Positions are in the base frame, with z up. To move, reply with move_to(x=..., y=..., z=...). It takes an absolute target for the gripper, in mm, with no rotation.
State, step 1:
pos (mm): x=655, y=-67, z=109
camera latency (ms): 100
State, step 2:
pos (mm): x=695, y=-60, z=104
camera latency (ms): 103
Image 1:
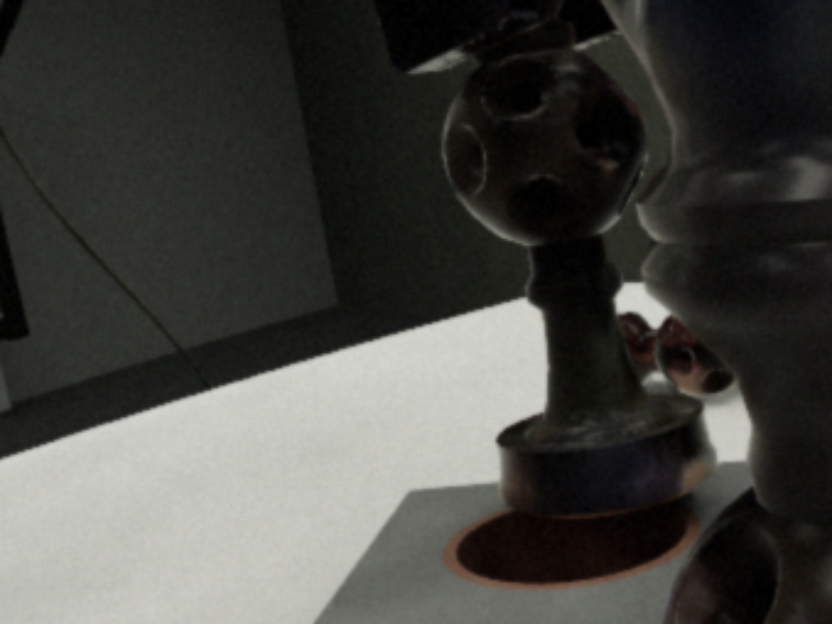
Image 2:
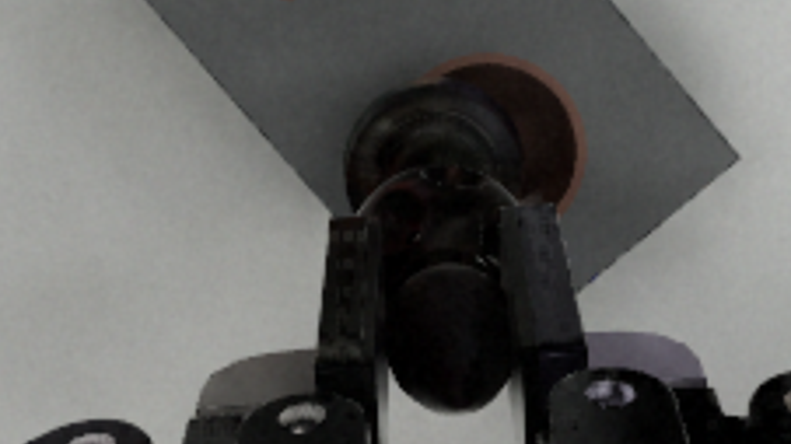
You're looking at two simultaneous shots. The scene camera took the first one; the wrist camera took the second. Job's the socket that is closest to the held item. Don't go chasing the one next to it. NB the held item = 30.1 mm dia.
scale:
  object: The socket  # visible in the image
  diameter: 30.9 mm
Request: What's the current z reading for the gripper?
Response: 104 mm
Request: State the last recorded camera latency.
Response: 103 ms
